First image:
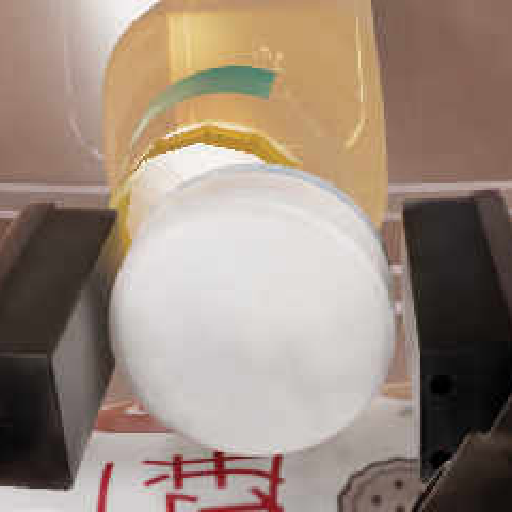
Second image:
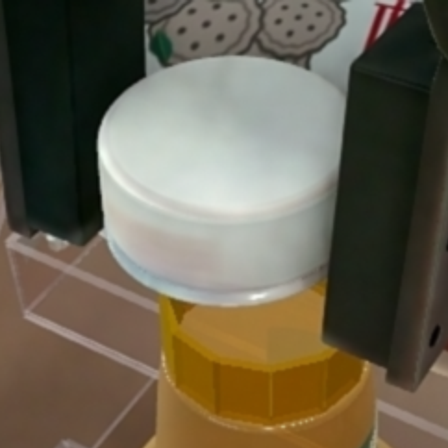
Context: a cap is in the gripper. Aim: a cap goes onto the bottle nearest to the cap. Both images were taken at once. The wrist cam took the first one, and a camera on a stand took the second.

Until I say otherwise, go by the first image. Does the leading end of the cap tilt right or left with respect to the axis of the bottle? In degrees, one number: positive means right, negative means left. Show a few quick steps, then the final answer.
Leading end at (258, 289)
10 mm back along its center line: (253, 316)
If it were straight, that would be at (253, 315)
The difference has a component of 0.6 px right
At about 7.32 px/mm, that's 0.6 / 7.32 = 0.1 mm
Its tail end leans asin(0.1 / 10) = 1° that way, so its leading end points left
Final answer: -1

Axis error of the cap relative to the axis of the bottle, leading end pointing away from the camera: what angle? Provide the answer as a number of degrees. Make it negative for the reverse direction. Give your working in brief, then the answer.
Leading end at (258, 289)
10 mm back along its center line: (253, 316)
If it were straight, that would be at (253, 315)
The difference has a component of 0.6 px away from the camera
At about 6.59 px/mm, that's 0.6 / 6.59 = 0.1 mm
Its tail end leans asin(0.1 / 10) = 1° that way, so its leading end points toward the camera
Final answer: -1

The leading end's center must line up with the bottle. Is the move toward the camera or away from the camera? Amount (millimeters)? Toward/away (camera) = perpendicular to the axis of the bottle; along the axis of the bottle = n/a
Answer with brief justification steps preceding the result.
The first image: leading end at (258, 289), bottle at (208, 247)
The second image: leading end at (231, 218), bottle at (265, 291)
Let g be the gap along the axis, d the offset away from the first image's camera, and s the offset to the right in the first image
s ≈ 8.9 mm
In the first image it looks 3.3 mm out along the axis: 0.35 g + 0.93 d - 0.07 s = 3.3
In the second image it looks 11.0 mm out along the axis: 0.71 g + 0.48 d + 0.51 s = 11.0
Solving: g = 8.4 mm, d = 1.1 mm
Final answer: toward, 1.1 mm
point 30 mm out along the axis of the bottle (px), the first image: (181, 324)
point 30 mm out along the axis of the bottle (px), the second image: (267, 134)
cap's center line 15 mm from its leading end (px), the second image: (230, 139)
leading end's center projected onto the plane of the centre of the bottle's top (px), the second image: (232, 258)
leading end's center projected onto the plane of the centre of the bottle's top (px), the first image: (262, 269)

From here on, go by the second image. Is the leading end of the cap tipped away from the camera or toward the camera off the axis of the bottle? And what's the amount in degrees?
toward, 1°
